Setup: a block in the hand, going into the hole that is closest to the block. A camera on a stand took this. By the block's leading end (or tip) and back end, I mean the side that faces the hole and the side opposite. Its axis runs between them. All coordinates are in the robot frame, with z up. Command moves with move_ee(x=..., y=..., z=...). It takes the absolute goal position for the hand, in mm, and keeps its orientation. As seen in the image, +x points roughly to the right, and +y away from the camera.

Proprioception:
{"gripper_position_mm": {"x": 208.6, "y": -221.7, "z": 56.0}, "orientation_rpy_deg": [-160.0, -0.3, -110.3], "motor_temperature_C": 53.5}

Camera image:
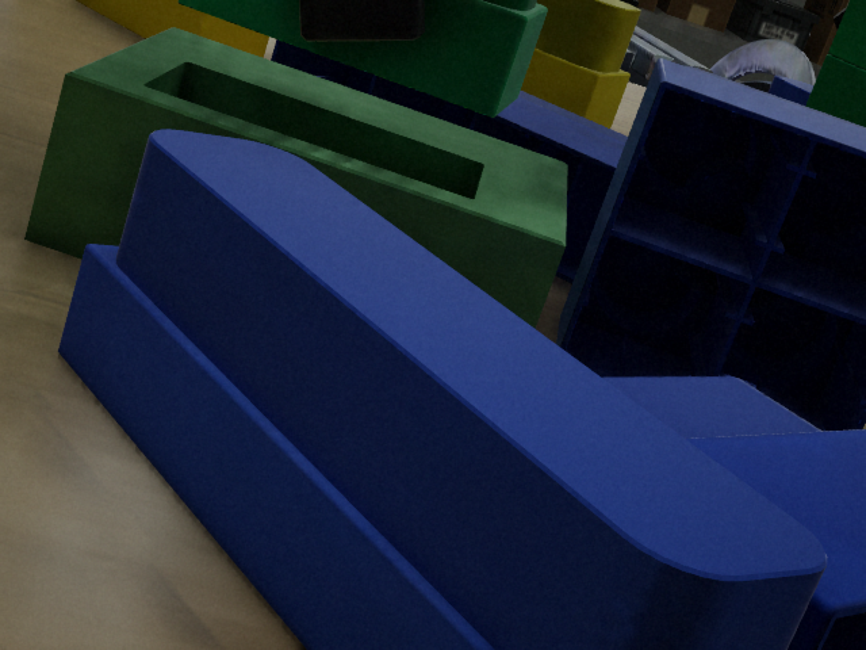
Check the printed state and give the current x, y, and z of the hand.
{"x": 208.6, "y": -221.7, "z": 56.0}
